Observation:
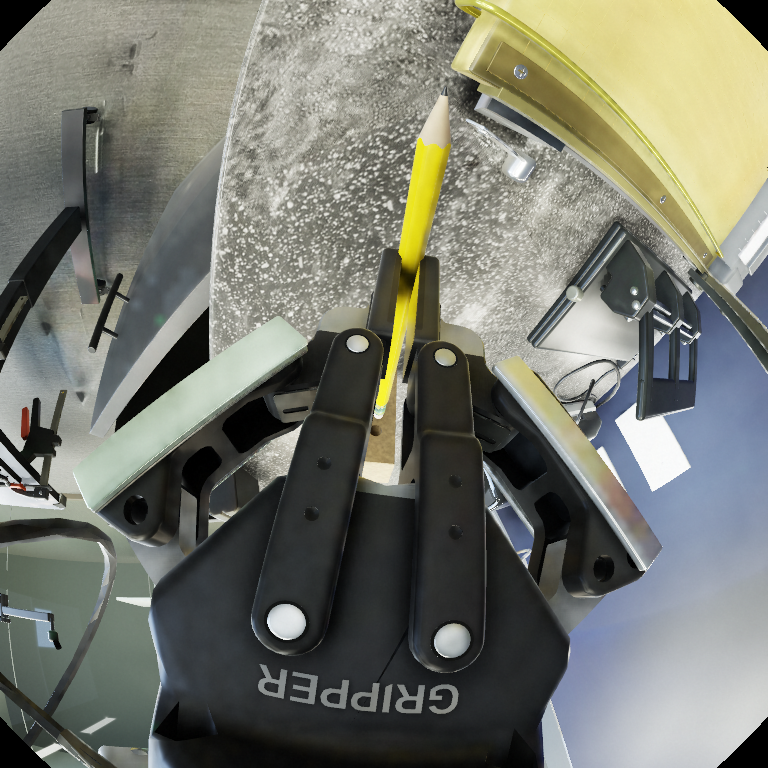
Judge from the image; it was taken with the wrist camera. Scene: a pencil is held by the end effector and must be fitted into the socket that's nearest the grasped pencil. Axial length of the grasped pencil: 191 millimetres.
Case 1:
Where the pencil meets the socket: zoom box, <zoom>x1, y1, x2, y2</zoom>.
<zoom>320, 380, 420, 480</zoom>
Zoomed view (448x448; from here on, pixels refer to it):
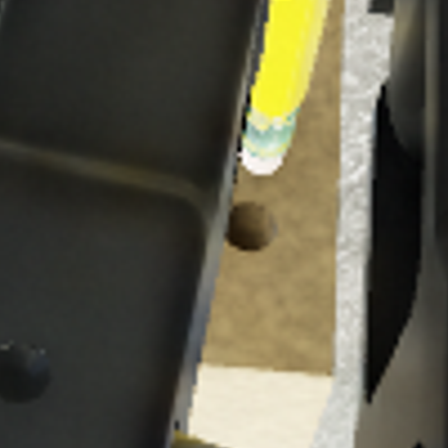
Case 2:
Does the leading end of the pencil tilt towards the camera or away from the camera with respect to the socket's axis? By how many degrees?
away, 11°
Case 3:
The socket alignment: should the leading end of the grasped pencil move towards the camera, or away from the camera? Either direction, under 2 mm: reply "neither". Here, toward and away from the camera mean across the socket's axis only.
away
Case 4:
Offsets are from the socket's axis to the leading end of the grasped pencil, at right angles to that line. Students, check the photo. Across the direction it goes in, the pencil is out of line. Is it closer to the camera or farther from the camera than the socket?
Closer
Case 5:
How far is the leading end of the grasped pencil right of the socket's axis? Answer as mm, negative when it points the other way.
-0.3
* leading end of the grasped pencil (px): x=261, y=155
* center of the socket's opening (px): x=249, y=226
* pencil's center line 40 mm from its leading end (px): x=285, y=38
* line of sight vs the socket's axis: 30°
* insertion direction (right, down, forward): [-0.12, 0.60, 0.79]
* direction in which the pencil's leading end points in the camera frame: [-0.09, 0.43, 0.90]
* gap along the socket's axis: 26.4 mm
